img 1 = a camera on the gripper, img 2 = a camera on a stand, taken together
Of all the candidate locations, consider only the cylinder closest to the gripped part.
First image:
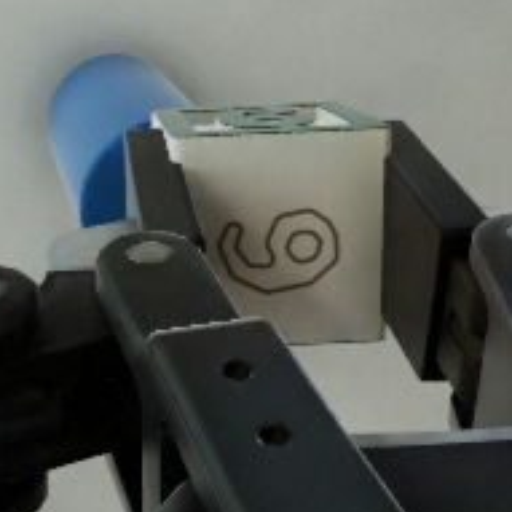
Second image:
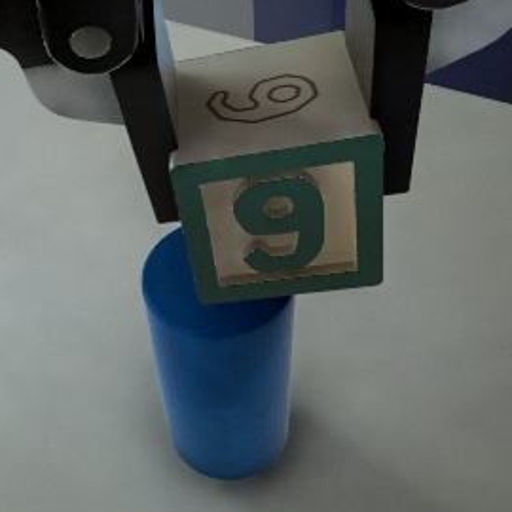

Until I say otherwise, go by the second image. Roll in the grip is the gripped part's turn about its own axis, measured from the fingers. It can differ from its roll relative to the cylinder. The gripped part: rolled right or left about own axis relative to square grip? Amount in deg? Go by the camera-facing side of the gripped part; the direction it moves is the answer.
left, 0.4°
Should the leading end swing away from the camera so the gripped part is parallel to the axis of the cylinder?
yes
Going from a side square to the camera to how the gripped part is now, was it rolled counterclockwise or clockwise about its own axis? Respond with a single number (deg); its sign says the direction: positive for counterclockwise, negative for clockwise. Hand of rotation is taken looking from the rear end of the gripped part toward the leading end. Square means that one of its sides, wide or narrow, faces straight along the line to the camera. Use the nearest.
1.5
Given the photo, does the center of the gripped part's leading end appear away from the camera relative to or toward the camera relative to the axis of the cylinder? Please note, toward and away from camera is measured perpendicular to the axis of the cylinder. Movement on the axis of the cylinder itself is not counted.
away
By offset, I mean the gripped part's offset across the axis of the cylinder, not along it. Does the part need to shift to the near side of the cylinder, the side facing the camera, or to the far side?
near
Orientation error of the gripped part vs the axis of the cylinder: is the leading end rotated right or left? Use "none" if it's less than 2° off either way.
right
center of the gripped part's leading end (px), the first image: (243, 197)
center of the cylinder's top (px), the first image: (165, 204)
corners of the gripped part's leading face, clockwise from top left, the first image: (150, 108), (336, 100), (333, 283), (153, 290)
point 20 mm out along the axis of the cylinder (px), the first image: (191, 246)
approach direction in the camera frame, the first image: [-0.11, -0.33, 0.94]
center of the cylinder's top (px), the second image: (216, 271)
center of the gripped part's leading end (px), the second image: (279, 235)
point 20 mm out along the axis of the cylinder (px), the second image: (211, 197)
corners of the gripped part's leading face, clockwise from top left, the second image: (195, 195), (352, 171), (383, 285), (199, 305)
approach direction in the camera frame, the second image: [0.20, 0.63, 0.75]
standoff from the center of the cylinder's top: 6 mm
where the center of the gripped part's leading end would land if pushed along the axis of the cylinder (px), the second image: (279, 256)
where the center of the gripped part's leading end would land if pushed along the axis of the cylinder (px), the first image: (234, 186)
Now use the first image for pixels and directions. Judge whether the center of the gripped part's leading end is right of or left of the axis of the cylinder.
right
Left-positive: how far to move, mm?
12 mm
